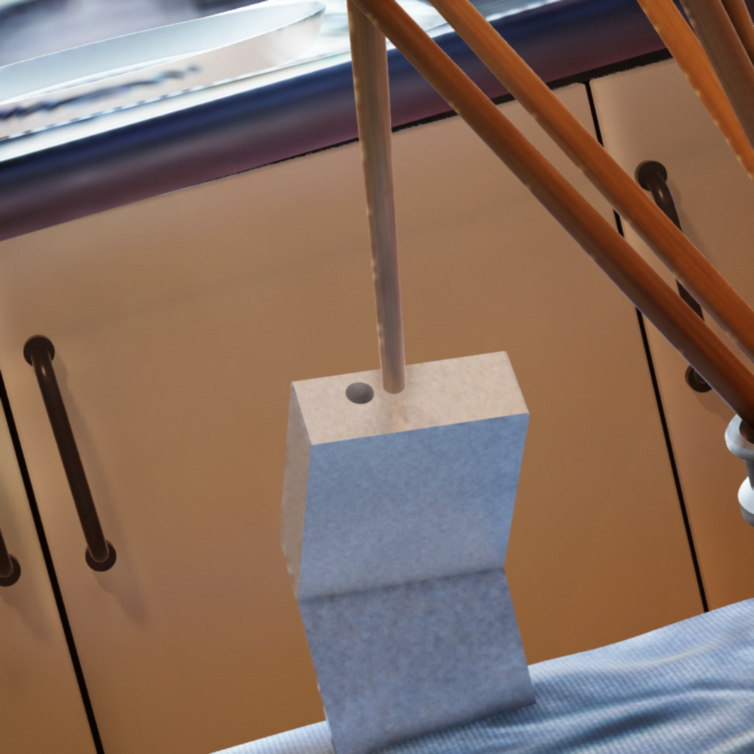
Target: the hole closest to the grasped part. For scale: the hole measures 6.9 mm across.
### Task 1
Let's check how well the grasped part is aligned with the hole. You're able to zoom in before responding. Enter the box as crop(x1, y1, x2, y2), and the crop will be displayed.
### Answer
crop(290, 320, 460, 490)
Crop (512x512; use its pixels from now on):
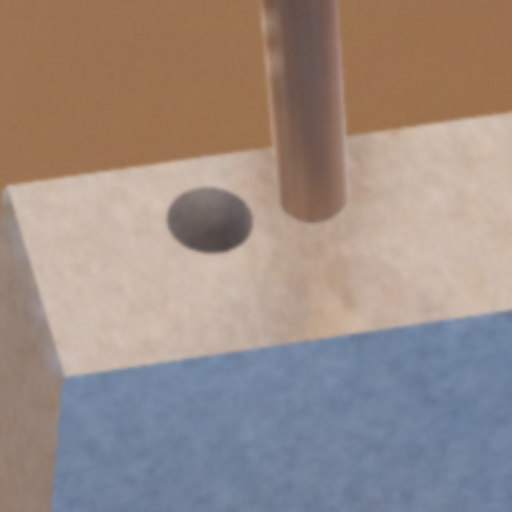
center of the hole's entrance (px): [209, 220]
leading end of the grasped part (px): [314, 207]
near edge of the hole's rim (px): [206, 253]
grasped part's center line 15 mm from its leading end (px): [303, 69]
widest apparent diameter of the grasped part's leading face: 72 px
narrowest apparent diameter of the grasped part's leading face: 50 px
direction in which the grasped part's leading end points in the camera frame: [0.06, 0.72, 0.69]
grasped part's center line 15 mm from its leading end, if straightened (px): [328, 81]
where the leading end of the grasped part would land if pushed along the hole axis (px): [310, 243]
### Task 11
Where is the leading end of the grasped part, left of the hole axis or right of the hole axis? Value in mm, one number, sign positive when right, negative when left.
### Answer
+8
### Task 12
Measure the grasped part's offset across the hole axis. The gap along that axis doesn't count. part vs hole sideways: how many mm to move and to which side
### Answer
8 mm, left
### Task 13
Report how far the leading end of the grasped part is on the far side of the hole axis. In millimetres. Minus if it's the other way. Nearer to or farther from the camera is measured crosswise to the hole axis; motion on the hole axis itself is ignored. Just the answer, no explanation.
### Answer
-1
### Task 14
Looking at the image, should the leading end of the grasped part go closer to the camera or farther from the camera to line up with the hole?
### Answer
farther
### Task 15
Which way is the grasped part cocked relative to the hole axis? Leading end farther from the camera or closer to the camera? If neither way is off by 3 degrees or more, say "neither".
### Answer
closer
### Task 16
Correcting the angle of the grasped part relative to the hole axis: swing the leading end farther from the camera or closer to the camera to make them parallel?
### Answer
farther
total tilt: 9 degrees
